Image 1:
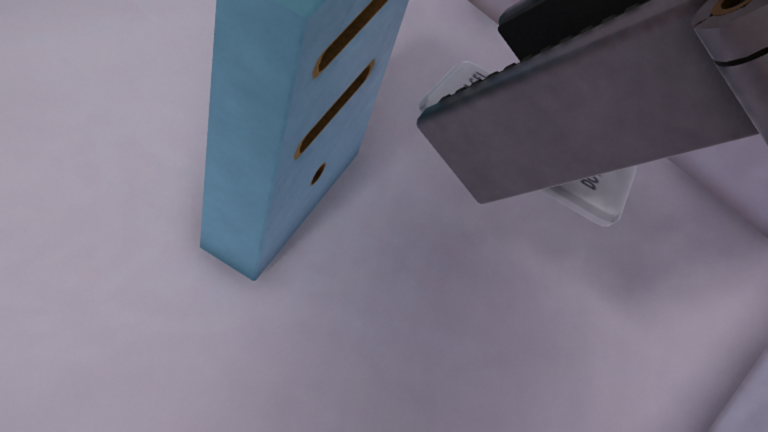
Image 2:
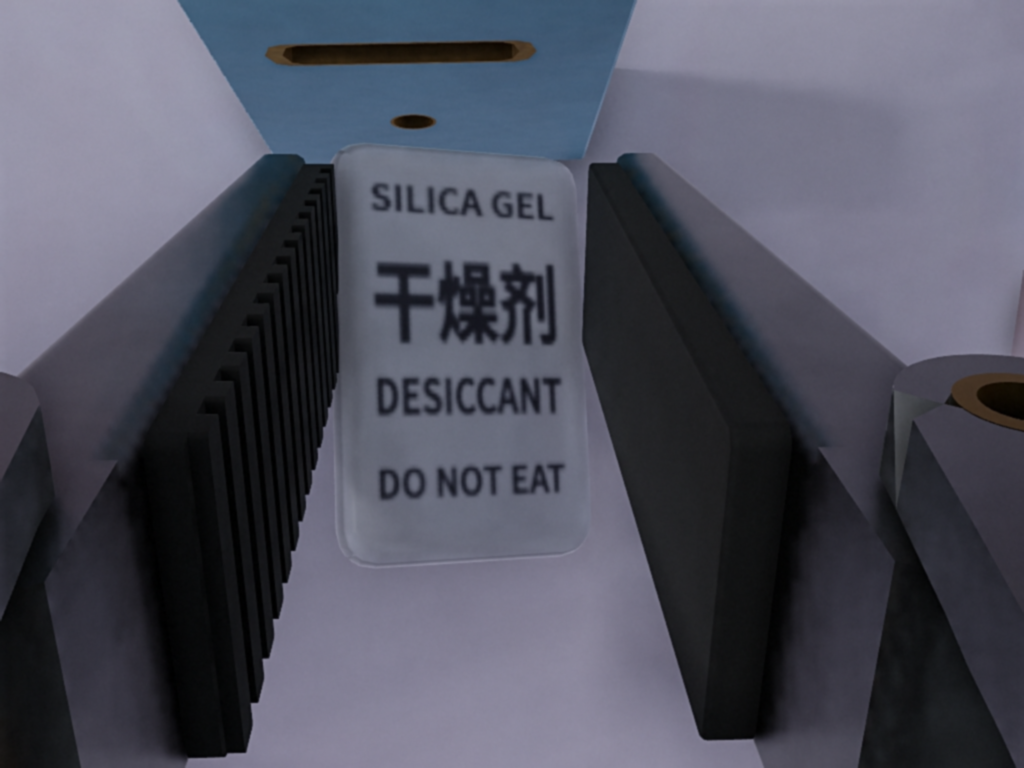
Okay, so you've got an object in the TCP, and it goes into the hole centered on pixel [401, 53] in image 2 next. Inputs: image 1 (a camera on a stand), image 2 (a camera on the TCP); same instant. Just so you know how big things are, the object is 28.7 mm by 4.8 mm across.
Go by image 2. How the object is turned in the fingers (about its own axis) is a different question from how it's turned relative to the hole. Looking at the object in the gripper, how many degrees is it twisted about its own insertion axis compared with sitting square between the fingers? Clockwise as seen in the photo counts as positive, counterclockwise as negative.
18°

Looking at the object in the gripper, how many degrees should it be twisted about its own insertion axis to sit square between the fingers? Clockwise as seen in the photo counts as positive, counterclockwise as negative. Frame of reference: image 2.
-18°

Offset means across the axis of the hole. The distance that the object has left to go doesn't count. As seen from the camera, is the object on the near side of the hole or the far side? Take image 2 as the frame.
near

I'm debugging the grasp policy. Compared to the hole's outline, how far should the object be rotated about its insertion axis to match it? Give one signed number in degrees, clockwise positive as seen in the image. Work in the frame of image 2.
-19°

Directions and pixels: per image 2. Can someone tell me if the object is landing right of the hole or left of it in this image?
It's landing right of it.

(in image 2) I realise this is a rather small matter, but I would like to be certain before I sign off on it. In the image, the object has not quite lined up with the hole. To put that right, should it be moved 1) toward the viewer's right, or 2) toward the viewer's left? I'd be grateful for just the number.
2
